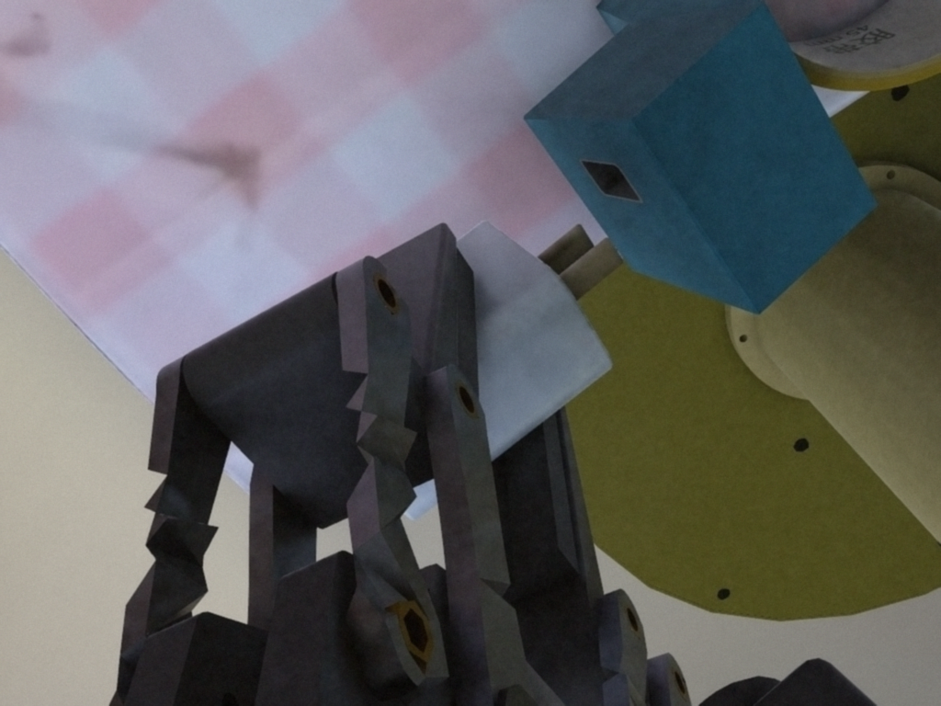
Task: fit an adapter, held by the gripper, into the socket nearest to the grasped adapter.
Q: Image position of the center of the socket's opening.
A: (609, 180)
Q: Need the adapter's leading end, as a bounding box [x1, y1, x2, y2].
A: [580, 220, 625, 263]
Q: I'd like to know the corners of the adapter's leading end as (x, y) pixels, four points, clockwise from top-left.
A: (580, 220), (610, 236), (625, 263), (595, 245)
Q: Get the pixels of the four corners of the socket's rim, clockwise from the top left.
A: (580, 160), (616, 165), (641, 201), (603, 193)
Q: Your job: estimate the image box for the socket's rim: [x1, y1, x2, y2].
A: [580, 160, 641, 201]
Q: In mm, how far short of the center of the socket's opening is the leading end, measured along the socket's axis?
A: 10 mm
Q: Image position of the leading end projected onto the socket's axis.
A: (575, 211)
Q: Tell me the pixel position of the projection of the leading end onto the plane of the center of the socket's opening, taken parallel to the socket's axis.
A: (636, 210)
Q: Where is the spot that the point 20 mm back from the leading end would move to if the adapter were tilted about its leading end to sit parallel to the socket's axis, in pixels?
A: (531, 305)
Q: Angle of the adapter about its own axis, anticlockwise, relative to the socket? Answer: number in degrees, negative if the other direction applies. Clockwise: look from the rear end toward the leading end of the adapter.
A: -5
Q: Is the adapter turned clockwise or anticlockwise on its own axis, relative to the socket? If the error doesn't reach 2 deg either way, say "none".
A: Clockwise
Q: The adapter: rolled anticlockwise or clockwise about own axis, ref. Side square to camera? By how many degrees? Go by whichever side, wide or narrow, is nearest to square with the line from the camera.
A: 27 deg clockwise
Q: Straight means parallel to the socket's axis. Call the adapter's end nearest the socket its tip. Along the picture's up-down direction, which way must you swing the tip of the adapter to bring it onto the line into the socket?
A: Upward
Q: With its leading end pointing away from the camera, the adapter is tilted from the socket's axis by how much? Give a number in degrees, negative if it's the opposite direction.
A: -2
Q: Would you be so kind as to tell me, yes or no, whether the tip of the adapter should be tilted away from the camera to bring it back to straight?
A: Yes
